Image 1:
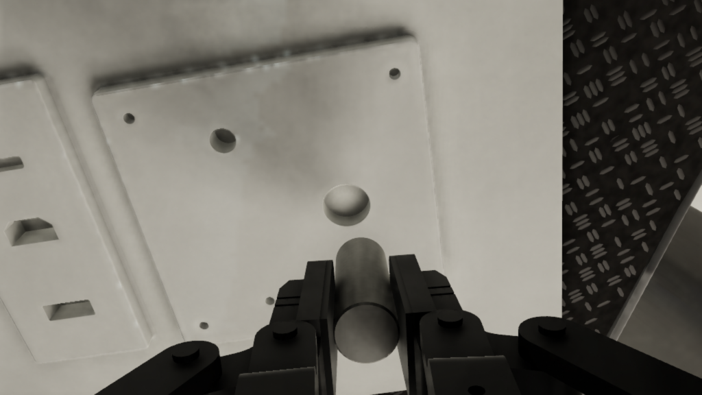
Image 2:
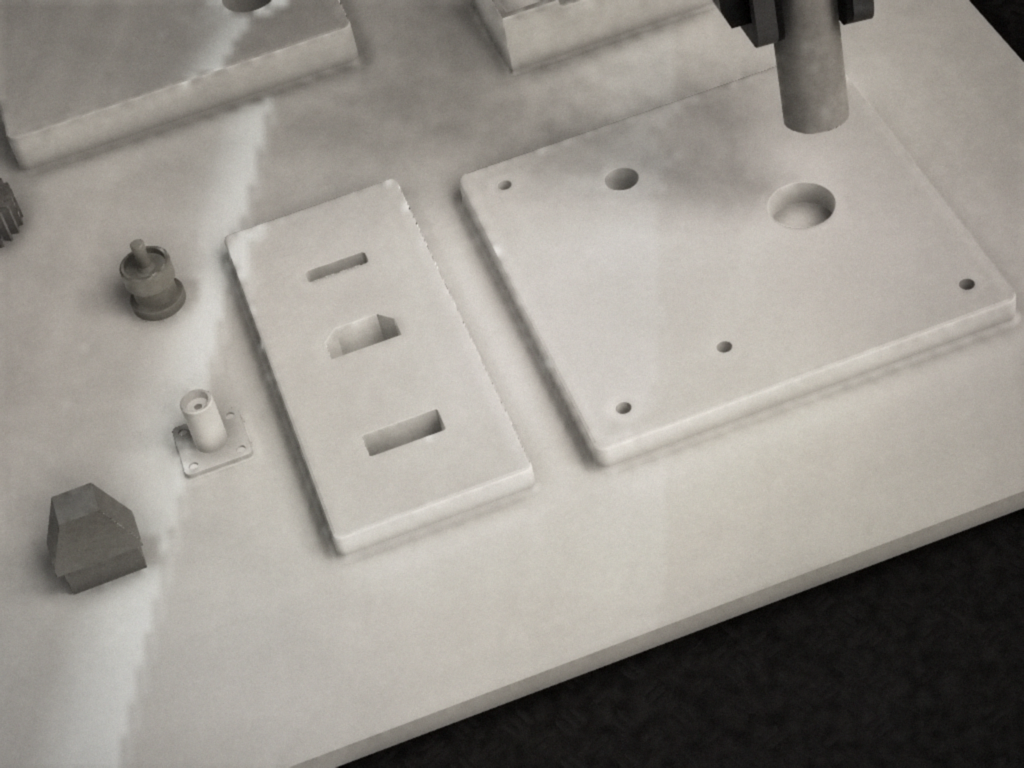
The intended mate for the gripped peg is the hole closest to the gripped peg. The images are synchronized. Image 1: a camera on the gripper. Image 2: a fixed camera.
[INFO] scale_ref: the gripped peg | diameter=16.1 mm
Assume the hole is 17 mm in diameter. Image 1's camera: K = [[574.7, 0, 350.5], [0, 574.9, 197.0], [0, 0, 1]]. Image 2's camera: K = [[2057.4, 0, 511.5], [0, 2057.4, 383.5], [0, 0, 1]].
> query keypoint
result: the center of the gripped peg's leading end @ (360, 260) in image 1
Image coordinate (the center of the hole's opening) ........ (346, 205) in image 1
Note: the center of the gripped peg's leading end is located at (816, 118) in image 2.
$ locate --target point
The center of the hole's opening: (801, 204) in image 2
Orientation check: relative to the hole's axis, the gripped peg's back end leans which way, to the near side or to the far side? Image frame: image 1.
near side
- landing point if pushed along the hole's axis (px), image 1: (358, 214)
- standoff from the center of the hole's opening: 0.0306 m
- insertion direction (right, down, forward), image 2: [0.15, 0.67, 0.72]
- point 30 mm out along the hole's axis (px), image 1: (346, 250)
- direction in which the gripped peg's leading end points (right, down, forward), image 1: [-0.01, -0.25, 0.97]
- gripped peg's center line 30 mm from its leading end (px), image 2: (803, 7)
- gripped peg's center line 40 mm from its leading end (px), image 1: (365, 316)

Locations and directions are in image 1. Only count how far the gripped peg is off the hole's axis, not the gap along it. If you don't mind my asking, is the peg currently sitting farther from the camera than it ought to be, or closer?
farther

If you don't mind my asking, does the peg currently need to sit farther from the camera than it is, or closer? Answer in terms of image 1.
closer
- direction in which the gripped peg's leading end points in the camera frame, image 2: [0.19, 0.82, 0.55]
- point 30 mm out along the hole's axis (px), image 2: (795, 115)
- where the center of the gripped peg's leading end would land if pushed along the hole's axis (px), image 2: (822, 210)

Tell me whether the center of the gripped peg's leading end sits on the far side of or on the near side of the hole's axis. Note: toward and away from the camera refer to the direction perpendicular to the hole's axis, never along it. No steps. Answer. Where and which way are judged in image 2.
near side

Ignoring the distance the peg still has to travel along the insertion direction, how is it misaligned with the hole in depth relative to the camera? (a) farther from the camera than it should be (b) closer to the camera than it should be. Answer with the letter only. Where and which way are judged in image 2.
b
